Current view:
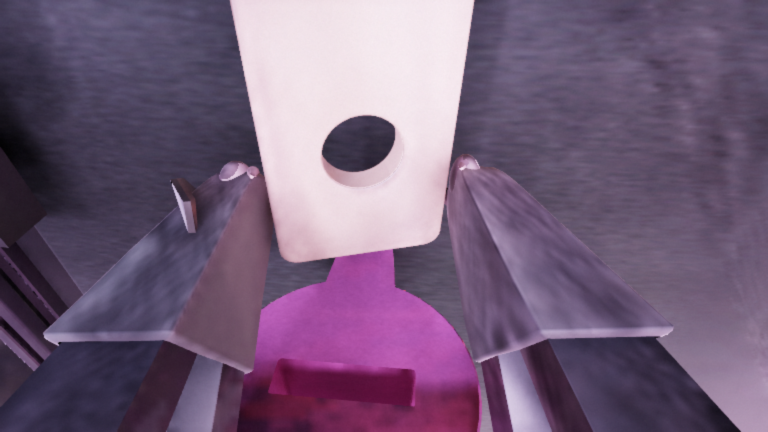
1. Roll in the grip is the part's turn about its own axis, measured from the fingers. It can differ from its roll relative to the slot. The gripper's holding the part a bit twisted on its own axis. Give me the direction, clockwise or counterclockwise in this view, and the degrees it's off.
Counterclockwise, 11°
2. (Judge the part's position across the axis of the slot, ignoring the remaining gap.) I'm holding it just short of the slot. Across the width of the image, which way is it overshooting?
To the right.
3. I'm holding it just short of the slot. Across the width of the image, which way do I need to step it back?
To the left.
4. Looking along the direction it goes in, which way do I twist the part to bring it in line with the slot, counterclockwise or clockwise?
Twist it 18° clockwise.
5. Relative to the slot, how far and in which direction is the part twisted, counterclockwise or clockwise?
It's twisted 18° counterclockwise.
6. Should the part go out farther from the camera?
No
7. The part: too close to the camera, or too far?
Too far
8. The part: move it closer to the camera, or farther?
Closer
